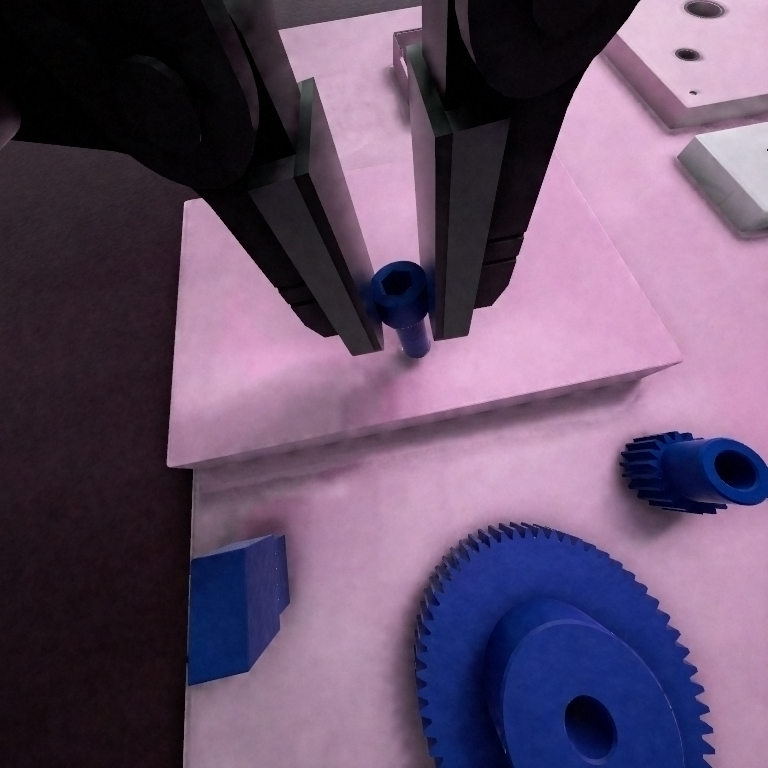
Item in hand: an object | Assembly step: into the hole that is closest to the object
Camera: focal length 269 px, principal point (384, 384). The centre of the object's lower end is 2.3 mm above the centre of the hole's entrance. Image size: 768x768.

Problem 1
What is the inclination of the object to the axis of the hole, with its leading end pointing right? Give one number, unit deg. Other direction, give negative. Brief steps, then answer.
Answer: Leading end at (416, 347)
20 mm back along its center line: (403, 303)
If it were straight, that would be at (422, 306)
The difference has a component of 20.1 px left
At about 4.43 px/mm, that's 20.1 / 4.43 = 4.5 mm
Its upper end leans asin(4.5 / 20) = 13° that way, so its leading end points right
Final answer: 13

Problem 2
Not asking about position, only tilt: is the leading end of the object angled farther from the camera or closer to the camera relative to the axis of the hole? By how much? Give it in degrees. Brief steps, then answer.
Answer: Leading end at (416, 347)
20 mm back along its center line: (403, 303)
If it were straight, that would be at (422, 306)
The difference has a component of 1.9 px farther from the camera
At about 3.78 px/mm, that's 1.9 / 3.78 = 0.5 mm
Its upper end leans asin(0.5 / 20) = 1° that way, so its leading end points closer to the camera
Final answer: Closer, 1°

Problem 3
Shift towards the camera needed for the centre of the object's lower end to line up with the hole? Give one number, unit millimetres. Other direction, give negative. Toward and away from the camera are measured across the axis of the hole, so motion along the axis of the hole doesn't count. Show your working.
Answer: Leading end at (416, 347), hole at (416, 345)
Gap along the axis ≈ 2.3 mm
Pushed straight in, it lands at (415, 350)
Its miss has a component of 5.1 px closer to the camera
Scale that way ≈ 2.97 px/mm
Offset = 5.1 / 2.97 = 1.7 mm
Final answer: -1.7
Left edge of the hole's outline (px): (402, 343)
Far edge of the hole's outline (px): (418, 333)
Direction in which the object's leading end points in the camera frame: [0.26, 0.37, 0.89]
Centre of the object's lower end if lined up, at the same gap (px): (416, 341)
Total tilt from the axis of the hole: 13°
